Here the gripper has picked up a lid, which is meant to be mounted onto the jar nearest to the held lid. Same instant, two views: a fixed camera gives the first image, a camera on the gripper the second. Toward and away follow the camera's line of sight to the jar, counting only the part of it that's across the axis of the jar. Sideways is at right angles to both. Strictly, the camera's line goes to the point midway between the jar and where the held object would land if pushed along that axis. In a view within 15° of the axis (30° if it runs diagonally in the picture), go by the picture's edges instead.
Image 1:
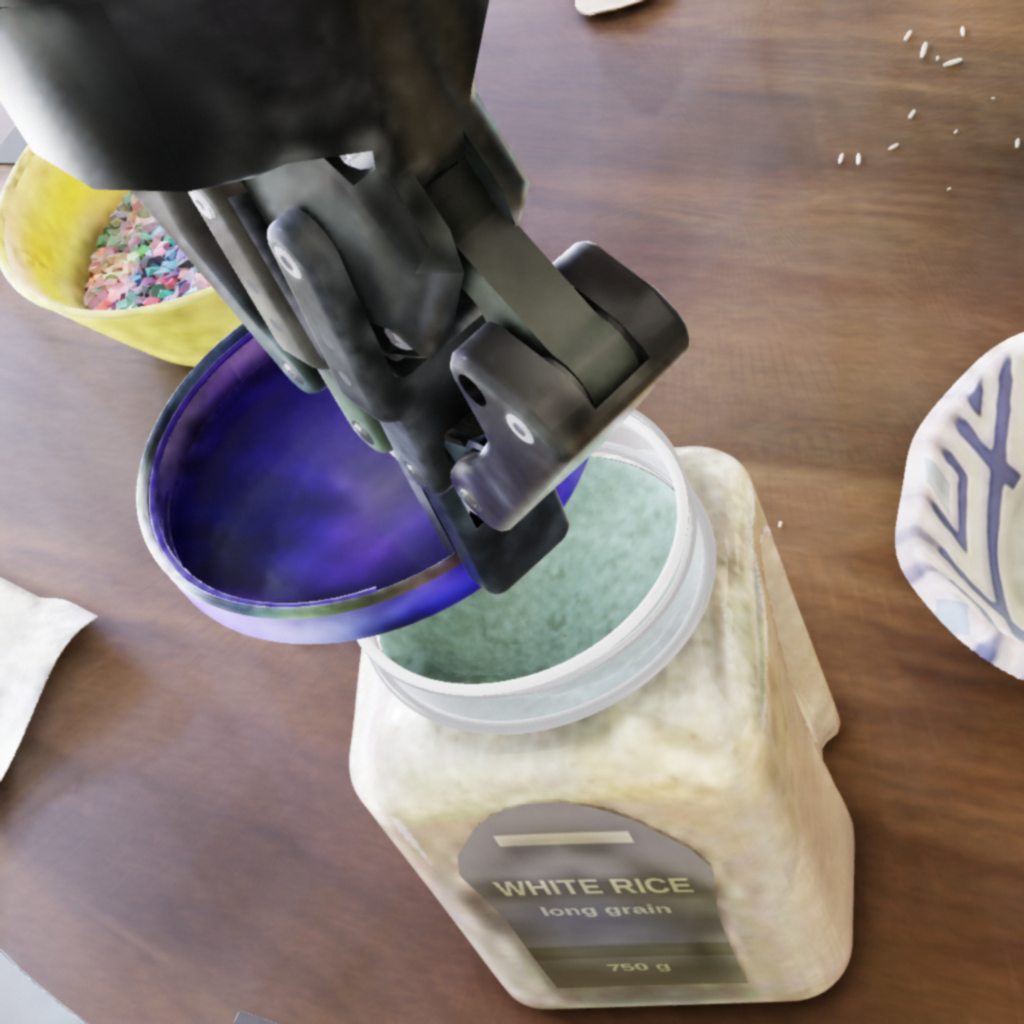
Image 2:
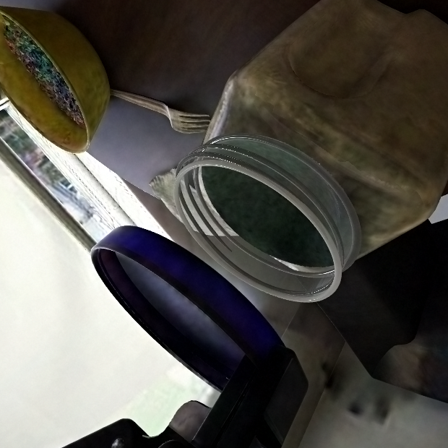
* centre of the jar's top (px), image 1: (508, 535)
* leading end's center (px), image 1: (377, 459)
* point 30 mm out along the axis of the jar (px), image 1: (463, 453)
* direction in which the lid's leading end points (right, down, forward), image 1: [0.32, 0.62, 0.72]
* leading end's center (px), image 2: (194, 308)
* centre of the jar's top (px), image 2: (246, 239)
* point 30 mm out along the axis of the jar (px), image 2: (206, 291)
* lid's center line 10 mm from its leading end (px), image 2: (180, 326)
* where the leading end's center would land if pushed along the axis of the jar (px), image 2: (235, 254)
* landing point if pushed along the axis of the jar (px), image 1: (432, 548)
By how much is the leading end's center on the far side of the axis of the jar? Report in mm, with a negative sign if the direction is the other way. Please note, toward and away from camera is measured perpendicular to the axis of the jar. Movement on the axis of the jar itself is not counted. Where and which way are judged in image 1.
+8.4
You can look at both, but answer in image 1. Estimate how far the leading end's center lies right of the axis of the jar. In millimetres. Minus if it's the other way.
-16.7
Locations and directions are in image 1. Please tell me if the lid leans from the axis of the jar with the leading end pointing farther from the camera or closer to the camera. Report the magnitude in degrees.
1° closer
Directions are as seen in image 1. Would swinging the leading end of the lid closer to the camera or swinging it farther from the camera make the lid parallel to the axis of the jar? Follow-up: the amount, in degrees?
1° farther
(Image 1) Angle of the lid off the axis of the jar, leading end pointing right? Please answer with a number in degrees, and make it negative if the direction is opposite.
-1
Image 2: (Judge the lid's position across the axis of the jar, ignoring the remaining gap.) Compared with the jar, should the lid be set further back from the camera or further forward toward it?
Further forward
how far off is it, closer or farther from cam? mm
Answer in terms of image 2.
farther, 18.7 mm
